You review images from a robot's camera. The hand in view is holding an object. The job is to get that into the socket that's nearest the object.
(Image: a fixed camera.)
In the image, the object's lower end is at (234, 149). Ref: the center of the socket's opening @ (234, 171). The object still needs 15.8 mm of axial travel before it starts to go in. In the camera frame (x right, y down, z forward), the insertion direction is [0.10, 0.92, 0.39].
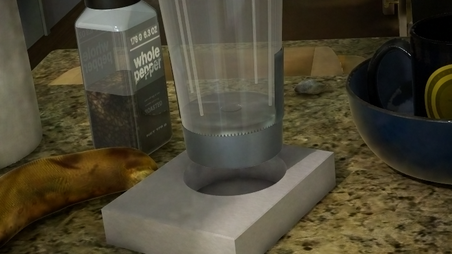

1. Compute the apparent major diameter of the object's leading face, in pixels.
96
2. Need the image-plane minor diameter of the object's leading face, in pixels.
38
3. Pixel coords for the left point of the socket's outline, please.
(182, 176)
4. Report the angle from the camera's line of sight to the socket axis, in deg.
64
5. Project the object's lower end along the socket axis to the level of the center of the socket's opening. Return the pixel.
(236, 168)
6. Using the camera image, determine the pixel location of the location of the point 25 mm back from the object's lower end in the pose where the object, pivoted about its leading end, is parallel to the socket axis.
(231, 118)
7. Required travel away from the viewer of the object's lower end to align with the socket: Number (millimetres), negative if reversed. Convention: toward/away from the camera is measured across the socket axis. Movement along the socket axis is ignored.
-4.4
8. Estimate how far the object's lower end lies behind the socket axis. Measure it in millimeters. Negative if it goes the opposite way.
+4.4
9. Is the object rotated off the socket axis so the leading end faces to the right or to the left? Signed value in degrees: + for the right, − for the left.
0
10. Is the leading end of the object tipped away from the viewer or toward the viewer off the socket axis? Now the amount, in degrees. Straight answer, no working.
1° toward
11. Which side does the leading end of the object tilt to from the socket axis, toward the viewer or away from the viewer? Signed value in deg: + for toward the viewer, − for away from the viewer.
+1
